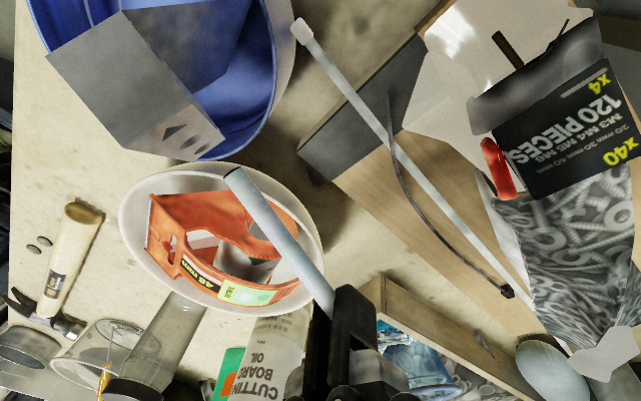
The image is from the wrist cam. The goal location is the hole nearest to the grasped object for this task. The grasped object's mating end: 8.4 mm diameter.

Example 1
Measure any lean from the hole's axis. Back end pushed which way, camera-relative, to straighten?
Away from the camera.
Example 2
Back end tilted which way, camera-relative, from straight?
Toward the camera.
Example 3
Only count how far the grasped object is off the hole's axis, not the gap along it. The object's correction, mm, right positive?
-4.5 mm
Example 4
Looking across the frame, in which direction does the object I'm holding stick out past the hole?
To the right.
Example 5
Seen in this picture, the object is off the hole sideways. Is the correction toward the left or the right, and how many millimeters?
Toward the left, 4.5 mm
